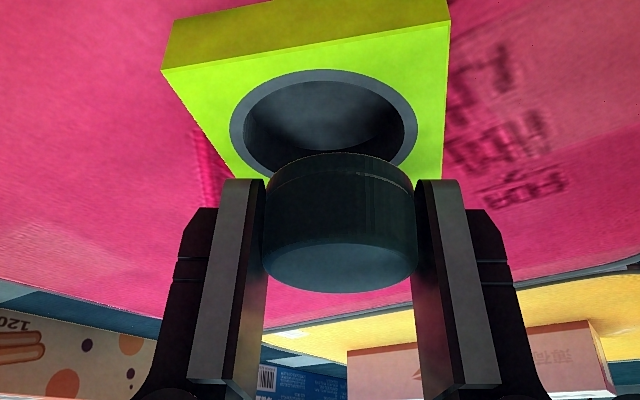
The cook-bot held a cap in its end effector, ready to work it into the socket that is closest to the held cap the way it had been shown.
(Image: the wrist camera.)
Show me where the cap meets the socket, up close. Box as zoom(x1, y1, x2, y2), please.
zoom(170, 0, 530, 360)
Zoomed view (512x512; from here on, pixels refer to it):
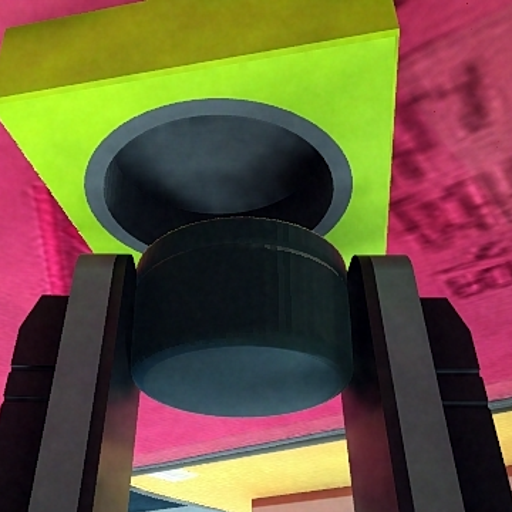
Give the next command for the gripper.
Move the cap 3.3 mm to the left and 4.4 mm toward the viewer. Then guide it straight in.
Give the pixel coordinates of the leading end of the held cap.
(240,277)
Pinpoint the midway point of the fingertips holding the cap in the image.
(240,326)
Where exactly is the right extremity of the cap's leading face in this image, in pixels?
(345,277)
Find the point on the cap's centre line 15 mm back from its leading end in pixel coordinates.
(241,368)
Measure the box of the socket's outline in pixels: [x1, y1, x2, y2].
[103, 115, 333, 260]
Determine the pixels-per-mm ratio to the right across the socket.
6.4
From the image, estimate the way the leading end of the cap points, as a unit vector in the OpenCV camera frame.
[0.02, -0.86, 0.50]
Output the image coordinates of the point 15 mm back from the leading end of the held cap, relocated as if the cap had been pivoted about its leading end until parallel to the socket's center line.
(242,368)
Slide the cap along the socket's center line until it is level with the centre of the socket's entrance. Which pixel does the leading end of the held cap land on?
(239,216)
